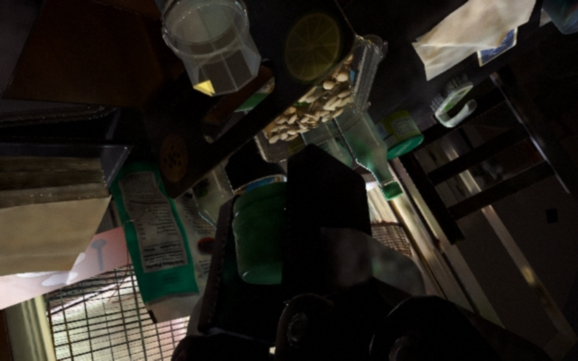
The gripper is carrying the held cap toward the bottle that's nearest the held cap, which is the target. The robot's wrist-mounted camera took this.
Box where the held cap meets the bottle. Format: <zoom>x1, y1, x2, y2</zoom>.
<zoom>100, 0, 390, 290</zoom>
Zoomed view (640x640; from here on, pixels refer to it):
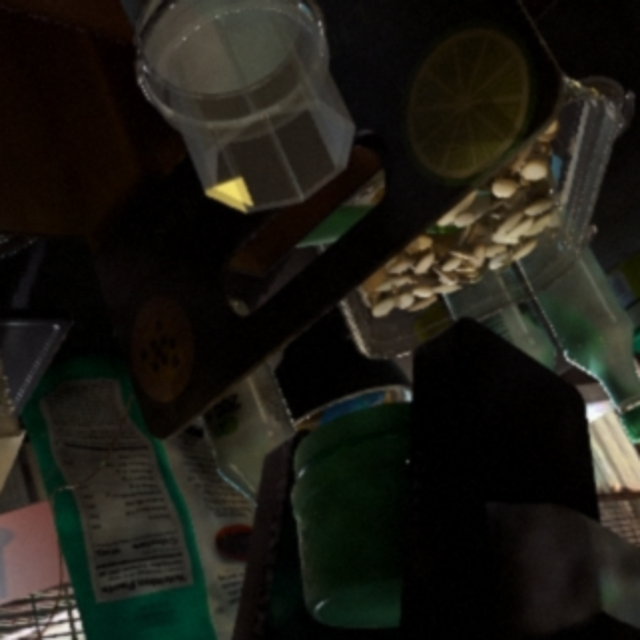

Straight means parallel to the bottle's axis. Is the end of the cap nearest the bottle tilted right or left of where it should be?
right

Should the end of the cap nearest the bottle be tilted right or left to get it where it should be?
left

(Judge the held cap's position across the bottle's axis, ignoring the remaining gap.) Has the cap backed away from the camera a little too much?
Yes

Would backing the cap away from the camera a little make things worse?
Yes

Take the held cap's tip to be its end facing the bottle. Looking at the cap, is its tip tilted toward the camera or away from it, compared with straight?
away

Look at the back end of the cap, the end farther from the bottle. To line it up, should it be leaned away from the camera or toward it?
Away
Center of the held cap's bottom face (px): (395, 448)
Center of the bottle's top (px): (280, 160)
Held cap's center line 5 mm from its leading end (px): (401, 485)
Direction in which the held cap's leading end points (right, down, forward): [-0.15, -0.87, 0.47]
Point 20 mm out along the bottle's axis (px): (338, 290)
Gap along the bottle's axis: 3.87 cm
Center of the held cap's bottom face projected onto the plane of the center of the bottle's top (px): (286, 197)
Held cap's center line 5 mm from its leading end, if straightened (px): (411, 485)
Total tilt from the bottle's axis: 18°
